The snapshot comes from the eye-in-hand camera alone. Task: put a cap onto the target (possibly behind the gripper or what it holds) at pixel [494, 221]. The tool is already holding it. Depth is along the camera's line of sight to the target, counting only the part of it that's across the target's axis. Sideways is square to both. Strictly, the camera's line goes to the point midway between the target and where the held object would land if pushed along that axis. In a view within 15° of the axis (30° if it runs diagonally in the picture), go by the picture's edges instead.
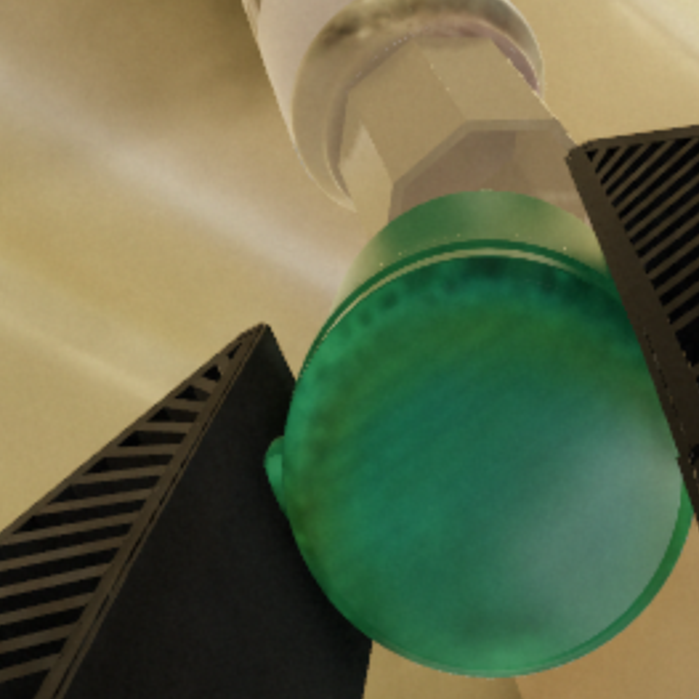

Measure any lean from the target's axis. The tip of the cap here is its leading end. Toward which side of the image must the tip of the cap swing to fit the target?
Left
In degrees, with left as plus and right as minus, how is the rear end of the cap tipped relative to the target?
+8°
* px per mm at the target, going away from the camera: 7.0
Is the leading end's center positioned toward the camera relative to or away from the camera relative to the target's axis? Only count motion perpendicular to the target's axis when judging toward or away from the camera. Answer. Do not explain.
away
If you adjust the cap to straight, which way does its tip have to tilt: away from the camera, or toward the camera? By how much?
Toward the camera, 25 degrees
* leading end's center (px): (487, 349)
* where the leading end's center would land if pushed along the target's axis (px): (443, 262)
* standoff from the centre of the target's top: 15.4 mm
